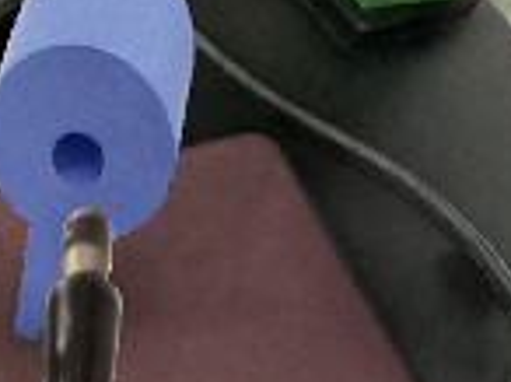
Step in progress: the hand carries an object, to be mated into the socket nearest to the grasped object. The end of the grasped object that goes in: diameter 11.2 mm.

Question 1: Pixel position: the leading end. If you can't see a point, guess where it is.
[88, 224]
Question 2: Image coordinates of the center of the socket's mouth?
[77, 159]
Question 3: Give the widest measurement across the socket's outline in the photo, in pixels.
56 px
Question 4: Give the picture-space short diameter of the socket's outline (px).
51 px
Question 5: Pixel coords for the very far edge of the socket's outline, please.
[72, 184]
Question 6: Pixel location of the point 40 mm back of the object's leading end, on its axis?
[77, 368]
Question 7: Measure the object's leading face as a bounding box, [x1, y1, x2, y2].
[66, 203, 111, 244]
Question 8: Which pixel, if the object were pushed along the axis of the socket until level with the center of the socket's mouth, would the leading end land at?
[111, 129]
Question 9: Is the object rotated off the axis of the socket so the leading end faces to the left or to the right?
left
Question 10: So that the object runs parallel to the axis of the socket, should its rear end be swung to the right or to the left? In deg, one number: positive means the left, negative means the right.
6
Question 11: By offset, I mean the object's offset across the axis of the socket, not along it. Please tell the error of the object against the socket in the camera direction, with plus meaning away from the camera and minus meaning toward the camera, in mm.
-10 mm
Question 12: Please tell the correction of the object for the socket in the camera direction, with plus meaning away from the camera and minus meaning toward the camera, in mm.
+10 mm
